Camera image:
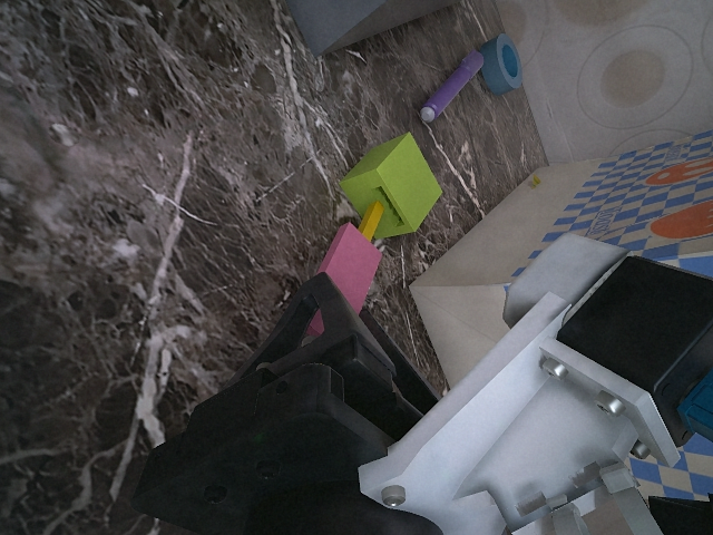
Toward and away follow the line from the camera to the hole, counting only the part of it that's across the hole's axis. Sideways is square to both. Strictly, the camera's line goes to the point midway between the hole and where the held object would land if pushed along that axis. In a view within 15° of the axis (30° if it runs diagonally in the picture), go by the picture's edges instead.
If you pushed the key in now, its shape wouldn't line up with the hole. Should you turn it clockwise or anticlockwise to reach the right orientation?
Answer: Turn it clockwise.
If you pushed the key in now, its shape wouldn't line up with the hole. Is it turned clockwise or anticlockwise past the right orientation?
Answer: It's turned anticlockwise past it.
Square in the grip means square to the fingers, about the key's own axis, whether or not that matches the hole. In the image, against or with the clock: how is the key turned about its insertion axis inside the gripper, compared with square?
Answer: against the clock
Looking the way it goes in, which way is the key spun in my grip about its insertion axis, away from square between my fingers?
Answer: Counterclockwise
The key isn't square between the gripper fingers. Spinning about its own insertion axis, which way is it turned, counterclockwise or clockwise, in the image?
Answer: counterclockwise
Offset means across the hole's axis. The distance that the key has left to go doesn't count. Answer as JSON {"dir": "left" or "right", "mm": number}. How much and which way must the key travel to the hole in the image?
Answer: {"dir": "right", "mm": 6.0}
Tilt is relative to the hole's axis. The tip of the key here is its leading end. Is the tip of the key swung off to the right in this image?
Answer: No.
